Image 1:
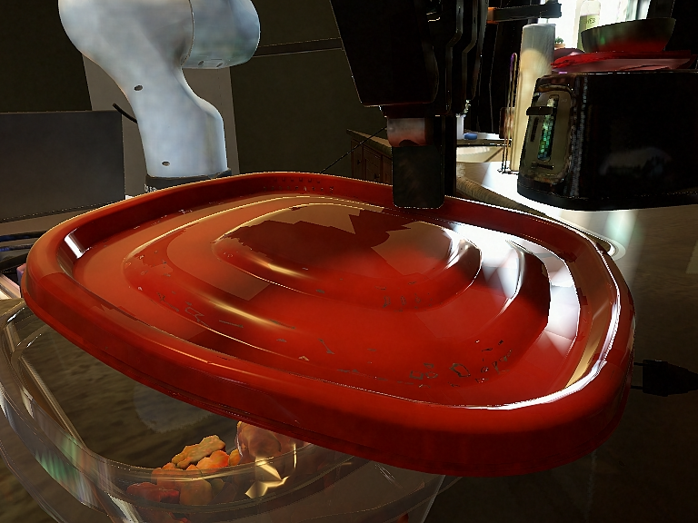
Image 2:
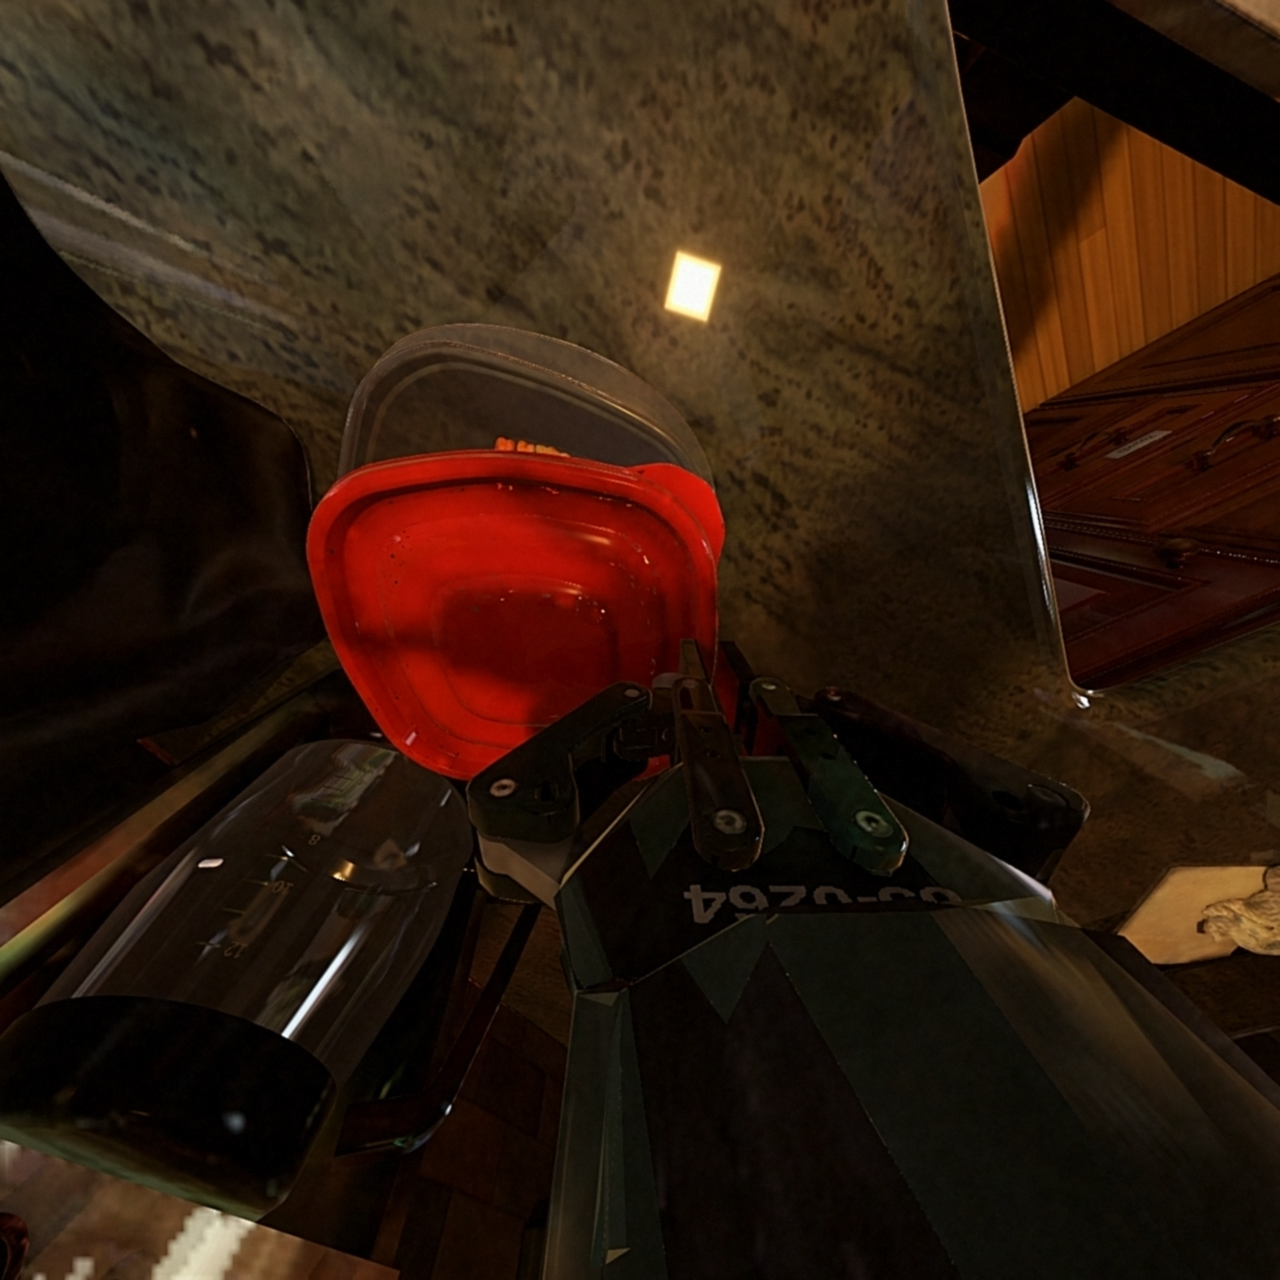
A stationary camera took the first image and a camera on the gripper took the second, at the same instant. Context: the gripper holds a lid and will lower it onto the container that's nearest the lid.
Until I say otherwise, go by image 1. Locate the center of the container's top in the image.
(262, 296)
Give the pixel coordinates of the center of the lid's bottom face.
(349, 255)
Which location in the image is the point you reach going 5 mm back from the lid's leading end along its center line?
(351, 241)
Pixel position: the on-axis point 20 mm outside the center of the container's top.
(257, 241)
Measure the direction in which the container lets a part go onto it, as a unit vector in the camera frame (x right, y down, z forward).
[0.03, 0.95, 0.31]
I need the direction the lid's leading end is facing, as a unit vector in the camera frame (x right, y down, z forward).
[-0.09, 0.92, 0.38]
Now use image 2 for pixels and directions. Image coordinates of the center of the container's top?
(518, 570)
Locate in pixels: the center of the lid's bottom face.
(538, 647)
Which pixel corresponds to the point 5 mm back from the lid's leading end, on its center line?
(535, 654)
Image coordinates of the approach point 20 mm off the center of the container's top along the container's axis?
(505, 582)
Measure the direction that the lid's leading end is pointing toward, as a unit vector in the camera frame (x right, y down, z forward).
[0.01, -0.53, 0.85]
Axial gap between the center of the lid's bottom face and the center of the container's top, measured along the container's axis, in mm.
15.5 mm
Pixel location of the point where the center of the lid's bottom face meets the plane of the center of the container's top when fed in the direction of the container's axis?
(545, 633)
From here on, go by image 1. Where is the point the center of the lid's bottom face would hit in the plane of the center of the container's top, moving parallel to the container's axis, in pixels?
(351, 299)
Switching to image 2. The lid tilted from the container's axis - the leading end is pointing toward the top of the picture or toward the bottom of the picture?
Up
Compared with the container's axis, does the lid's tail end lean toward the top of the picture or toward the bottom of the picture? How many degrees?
8° down
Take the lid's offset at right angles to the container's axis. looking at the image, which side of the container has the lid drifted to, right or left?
right
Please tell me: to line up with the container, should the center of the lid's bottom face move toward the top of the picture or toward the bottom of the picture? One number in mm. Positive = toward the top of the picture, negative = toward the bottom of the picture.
29.9
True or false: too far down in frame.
True
